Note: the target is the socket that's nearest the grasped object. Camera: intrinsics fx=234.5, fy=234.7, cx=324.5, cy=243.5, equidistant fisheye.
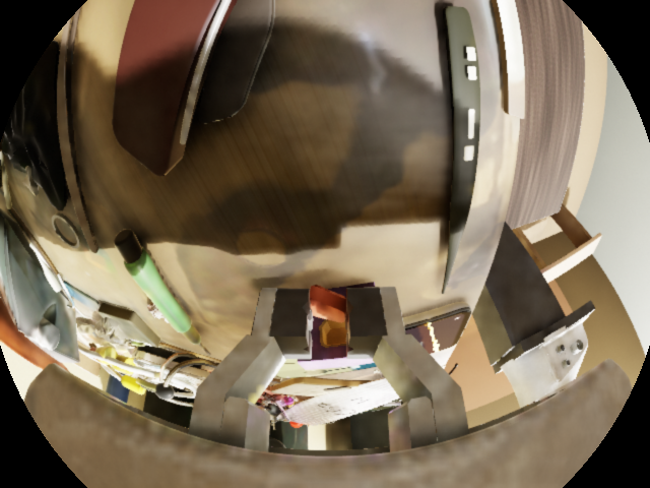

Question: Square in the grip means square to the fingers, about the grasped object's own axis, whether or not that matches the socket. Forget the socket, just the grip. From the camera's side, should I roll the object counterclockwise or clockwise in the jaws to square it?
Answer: counterclockwise

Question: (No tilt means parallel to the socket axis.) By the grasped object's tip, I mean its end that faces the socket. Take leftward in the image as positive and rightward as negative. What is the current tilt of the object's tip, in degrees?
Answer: 5°

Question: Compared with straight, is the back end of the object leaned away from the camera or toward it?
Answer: Toward the camera

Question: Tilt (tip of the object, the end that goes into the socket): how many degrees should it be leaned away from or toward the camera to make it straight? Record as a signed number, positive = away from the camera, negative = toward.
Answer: -5°

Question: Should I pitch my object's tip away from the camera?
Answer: No.

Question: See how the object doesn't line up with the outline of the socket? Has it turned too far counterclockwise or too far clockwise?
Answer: clockwise

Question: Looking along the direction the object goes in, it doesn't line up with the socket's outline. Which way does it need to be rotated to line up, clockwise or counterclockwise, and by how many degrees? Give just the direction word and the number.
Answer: counterclockwise 20

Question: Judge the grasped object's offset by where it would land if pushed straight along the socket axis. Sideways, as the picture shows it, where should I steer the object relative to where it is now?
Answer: Further right

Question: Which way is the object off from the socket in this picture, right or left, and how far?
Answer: Left, 3.0 mm

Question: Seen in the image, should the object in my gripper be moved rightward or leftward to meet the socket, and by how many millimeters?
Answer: Rightward, 3.0 mm
